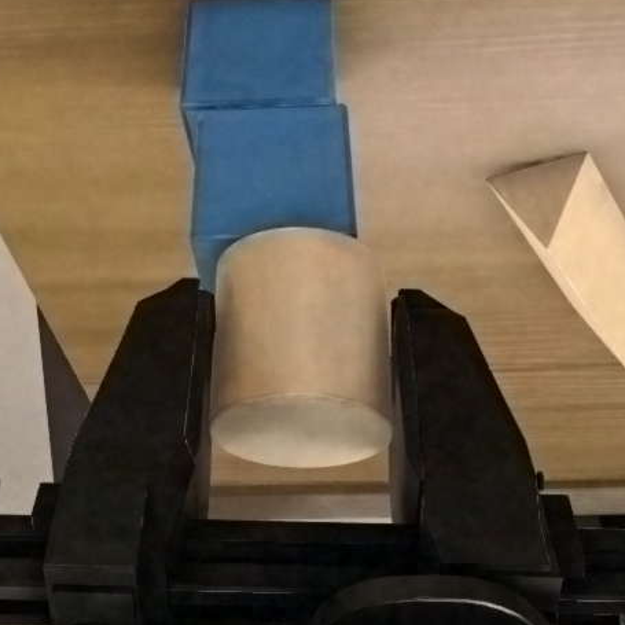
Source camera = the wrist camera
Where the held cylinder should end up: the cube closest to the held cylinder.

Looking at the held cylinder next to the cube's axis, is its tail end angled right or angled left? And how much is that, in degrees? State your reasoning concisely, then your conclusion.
Leading end at [300, 270]
20 mm back along its center line: [300, 379]
If it were straight, that would be at [301, 380]
The difference has a component of 1.4 px left
At about 6.17 px/mm, that's 1.4 / 6.17 = 0.2 mm
Its tail end leans asin(0.2 / 20) = 1° that way, so its leading end points right
Answer: 1° left
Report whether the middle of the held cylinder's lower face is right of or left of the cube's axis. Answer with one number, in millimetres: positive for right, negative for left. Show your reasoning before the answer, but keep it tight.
Leading end at [300, 270], cube at [277, 277]
Gap along the axis ≈ 1.2 mm
Pushed straight on, it lands at [300, 264]
Its miss has a component of 23.1 px right
Scale that way ≈ 5.64 px/mm
Offset = 23.1 / 5.64 = 4.1 mm
Answer: +4.1
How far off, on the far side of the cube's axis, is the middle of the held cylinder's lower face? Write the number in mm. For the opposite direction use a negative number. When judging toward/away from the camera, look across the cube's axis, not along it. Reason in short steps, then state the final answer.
Leading end at [300, 270], cube at [277, 277]
Gap along the axis ≈ 1.2 mm
Pushed straight on, it lands at [300, 264]
Its miss has a component of 13.4 px towards the camera
Scale that way ≈ 2.81 px/mm
Offset = 13.4 / 2.81 = 4.8 mm
Answer: -4.8
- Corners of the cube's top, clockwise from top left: [187, 238], [358, 234], [359, 312], [206, 315]
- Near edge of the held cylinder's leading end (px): [301, 225]
